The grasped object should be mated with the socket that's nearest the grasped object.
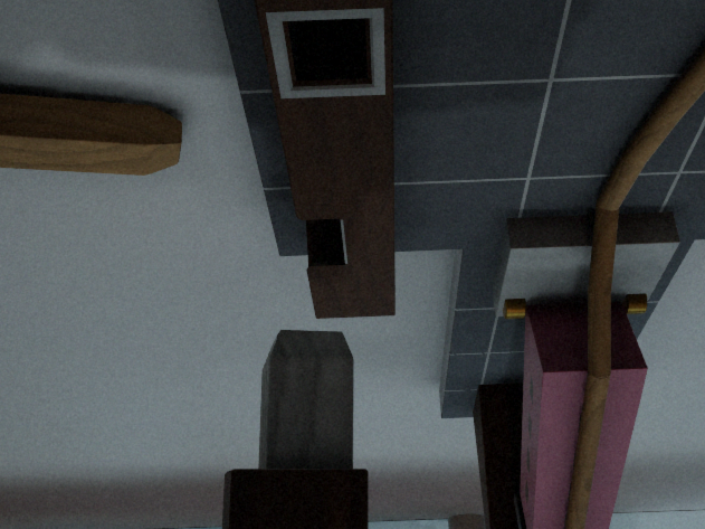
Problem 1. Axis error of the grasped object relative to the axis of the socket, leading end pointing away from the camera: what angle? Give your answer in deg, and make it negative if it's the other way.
-14.2

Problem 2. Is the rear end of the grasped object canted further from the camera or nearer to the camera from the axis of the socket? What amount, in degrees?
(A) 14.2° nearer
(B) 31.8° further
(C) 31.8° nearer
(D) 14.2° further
D

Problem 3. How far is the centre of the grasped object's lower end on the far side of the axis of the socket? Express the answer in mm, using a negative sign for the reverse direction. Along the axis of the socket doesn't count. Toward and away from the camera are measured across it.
8.4

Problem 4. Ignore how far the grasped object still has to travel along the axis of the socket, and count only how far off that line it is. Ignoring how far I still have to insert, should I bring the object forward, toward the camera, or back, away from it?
I should bring it forward.

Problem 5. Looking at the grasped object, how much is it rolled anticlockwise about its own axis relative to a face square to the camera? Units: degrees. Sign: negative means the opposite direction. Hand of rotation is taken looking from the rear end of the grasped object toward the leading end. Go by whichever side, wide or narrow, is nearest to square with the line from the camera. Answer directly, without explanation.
-6.8

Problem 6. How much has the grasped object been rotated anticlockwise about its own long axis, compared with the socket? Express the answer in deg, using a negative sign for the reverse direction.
-12.3

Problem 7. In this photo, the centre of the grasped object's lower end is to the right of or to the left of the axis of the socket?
Left

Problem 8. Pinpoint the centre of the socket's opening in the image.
[329, 56]

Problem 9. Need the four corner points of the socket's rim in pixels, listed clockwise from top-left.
[283, 24], [368, 21], [370, 85], [293, 88]

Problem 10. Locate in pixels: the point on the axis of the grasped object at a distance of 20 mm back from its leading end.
[303, 505]

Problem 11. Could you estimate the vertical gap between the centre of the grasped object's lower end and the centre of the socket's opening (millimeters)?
38.9 mm

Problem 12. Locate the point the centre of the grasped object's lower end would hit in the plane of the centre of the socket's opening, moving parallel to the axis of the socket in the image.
[309, 94]

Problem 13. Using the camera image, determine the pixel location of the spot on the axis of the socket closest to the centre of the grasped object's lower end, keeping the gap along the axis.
[330, 307]
